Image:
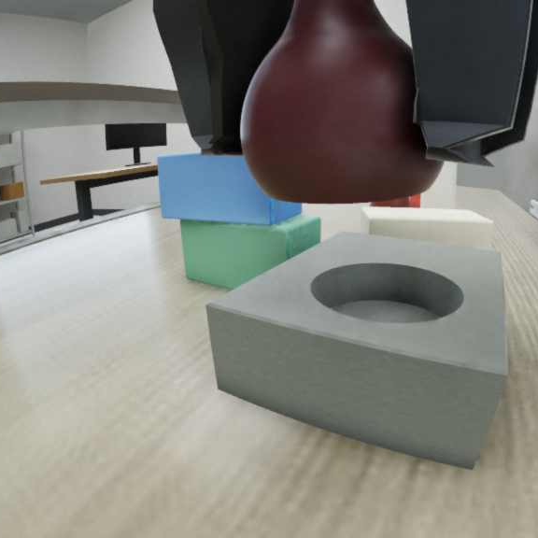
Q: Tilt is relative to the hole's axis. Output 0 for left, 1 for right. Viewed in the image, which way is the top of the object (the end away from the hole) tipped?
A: 0

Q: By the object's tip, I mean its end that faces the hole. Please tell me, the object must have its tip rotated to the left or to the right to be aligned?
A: To the left.

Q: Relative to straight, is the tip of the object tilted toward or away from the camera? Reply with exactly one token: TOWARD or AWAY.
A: AWAY

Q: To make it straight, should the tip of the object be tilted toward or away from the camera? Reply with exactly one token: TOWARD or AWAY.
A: TOWARD

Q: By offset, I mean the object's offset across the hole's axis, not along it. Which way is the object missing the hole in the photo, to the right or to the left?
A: It's missing it to the left.

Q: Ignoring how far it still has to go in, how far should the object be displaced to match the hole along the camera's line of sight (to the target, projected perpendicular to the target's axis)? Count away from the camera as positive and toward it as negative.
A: +24.5 mm
